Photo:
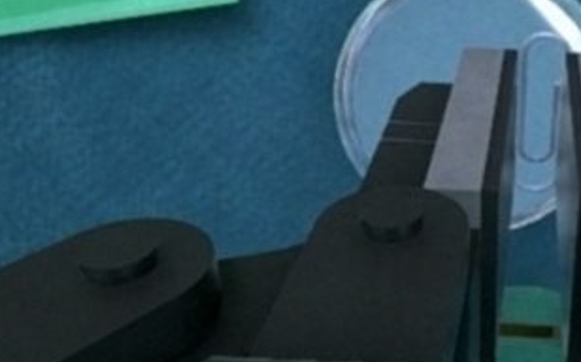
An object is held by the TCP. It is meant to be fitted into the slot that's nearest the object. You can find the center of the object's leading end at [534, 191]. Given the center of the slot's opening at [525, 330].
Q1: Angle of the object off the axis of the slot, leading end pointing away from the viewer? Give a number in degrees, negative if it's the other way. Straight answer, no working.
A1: 13
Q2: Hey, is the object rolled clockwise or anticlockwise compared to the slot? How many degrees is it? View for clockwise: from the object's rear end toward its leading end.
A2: 4° anticlockwise
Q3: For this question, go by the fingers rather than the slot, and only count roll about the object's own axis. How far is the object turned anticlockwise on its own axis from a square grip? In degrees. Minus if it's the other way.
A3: 3
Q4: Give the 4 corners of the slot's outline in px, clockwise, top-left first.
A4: [497, 323], [553, 326], [553, 338], [495, 335]
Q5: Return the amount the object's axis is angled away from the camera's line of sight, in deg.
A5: 45
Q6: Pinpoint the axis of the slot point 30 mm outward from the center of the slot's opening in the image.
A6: [537, 170]
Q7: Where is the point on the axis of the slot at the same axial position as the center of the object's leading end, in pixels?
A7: [535, 193]
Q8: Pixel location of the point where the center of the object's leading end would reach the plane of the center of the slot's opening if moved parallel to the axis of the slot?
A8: [524, 328]
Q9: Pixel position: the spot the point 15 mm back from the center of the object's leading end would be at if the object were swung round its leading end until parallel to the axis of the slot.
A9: [541, 99]
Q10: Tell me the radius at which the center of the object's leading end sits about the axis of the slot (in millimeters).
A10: 0.6
